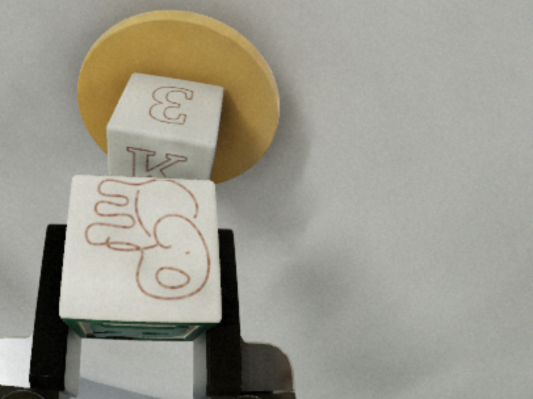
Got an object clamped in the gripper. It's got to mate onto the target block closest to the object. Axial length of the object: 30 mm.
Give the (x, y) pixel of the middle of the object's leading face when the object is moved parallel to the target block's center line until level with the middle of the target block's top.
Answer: [157, 150]
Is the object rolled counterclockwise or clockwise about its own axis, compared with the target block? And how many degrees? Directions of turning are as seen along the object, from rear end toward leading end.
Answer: 3 degrees clockwise
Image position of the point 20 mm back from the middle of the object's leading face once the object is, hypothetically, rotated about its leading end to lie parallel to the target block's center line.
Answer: [119, 276]
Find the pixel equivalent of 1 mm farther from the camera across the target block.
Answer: 2.4
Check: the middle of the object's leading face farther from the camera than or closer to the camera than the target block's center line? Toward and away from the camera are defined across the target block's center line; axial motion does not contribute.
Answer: Closer
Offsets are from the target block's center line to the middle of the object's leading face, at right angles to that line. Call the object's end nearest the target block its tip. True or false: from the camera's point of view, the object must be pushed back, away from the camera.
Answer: True
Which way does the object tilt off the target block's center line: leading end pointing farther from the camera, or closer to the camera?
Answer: Closer
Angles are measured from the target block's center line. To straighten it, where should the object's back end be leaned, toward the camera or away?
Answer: It should be leaned toward the camera.
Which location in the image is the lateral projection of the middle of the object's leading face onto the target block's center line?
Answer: [140, 230]
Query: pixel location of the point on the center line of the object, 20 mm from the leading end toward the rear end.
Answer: [138, 287]
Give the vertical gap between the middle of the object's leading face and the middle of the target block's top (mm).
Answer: 20.5
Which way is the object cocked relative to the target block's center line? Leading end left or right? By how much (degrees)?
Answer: 14 degrees left
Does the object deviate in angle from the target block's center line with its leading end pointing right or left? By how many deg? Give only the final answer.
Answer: 14 degrees left
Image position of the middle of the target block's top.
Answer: [157, 175]
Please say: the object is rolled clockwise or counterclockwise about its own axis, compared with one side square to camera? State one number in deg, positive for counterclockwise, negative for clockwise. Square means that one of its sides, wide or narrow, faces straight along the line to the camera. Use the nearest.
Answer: -2
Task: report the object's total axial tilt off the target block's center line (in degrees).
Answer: 19
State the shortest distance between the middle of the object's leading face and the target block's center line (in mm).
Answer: 9.8
